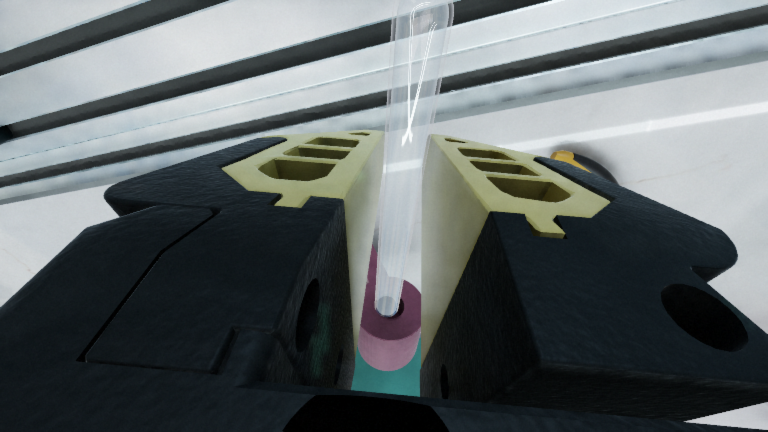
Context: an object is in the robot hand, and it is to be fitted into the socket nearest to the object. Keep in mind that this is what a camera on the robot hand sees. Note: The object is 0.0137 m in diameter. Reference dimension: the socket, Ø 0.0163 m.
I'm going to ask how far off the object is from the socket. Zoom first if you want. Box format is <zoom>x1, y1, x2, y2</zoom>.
<zoom>330, 250, 430, 350</zoom>
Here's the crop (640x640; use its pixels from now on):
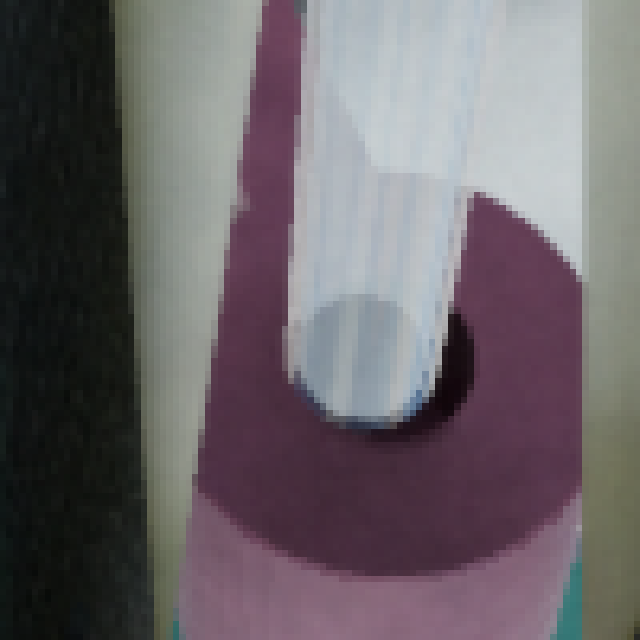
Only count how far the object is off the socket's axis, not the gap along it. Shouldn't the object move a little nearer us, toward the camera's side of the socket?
No
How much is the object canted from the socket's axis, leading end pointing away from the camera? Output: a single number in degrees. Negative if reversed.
5
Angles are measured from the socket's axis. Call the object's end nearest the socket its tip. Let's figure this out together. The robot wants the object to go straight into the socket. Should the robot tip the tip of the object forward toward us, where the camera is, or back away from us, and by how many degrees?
Forward toward us, 5 degrees.
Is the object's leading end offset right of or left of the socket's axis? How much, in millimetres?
Left, 2 mm
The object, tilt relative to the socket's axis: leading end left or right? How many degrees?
Left, 1 deg
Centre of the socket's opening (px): [386, 355]
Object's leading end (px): [362, 356]
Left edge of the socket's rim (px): [296, 346]
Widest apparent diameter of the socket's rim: 180 px
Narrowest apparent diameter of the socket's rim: 162 px
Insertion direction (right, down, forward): [-0.03, 0.73, 0.68]
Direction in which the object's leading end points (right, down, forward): [-0.05, 0.67, 0.74]
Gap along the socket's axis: 2 mm
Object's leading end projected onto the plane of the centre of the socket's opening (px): [361, 367]
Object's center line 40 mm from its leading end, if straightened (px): [383, 78]
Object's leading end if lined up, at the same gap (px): [387, 343]
